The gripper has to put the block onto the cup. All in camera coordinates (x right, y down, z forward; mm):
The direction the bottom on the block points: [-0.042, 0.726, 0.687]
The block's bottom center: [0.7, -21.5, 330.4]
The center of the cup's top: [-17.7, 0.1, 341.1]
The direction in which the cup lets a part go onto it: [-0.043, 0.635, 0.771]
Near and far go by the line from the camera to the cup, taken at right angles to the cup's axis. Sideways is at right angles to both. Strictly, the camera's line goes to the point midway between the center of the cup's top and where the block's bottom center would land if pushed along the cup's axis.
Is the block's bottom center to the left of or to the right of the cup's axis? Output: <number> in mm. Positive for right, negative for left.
17.4
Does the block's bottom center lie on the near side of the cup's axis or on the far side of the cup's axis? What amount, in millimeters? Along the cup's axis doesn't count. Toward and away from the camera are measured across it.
10.1 mm to the far side
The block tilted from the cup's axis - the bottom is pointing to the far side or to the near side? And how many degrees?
7° to the near side
